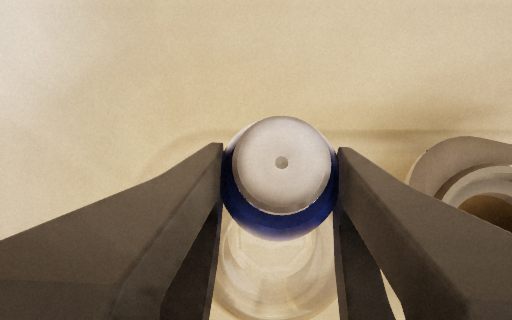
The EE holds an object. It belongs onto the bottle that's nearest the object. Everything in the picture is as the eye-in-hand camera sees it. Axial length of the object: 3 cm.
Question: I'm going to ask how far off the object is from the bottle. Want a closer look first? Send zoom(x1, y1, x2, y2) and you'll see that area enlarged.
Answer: zoom(140, 30, 430, 320)
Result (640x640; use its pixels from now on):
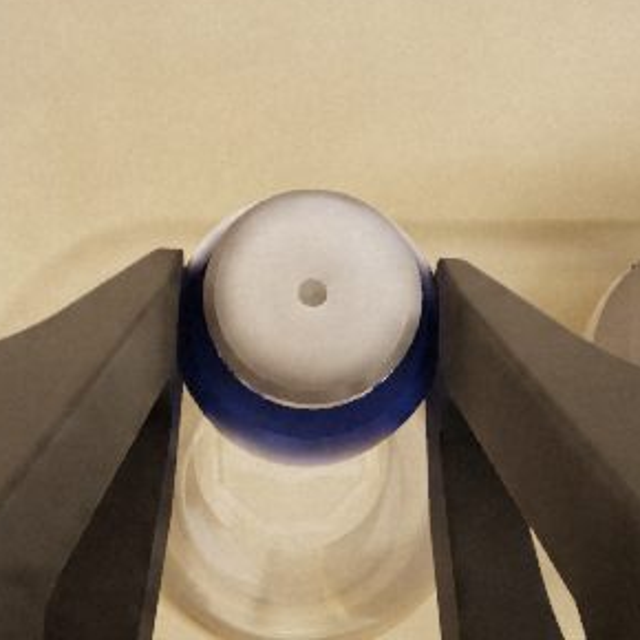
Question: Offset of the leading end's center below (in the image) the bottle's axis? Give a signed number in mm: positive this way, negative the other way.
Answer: -10.2
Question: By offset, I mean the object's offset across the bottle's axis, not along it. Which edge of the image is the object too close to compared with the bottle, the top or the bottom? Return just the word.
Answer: top
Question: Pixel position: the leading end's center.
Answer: (305, 342)
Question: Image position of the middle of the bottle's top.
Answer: (290, 445)
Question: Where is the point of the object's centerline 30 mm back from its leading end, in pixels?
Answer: (312, 293)
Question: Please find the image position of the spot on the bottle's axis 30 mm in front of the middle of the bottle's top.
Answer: (291, 426)
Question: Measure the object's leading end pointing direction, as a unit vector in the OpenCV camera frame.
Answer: [0.02, 0.18, 0.98]
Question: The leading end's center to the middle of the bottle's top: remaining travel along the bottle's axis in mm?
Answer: Unclear when looking along the axis: probably 4 to 20 mm. A side view would settle it.
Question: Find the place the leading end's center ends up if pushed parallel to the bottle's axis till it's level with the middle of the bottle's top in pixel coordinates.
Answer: (303, 357)
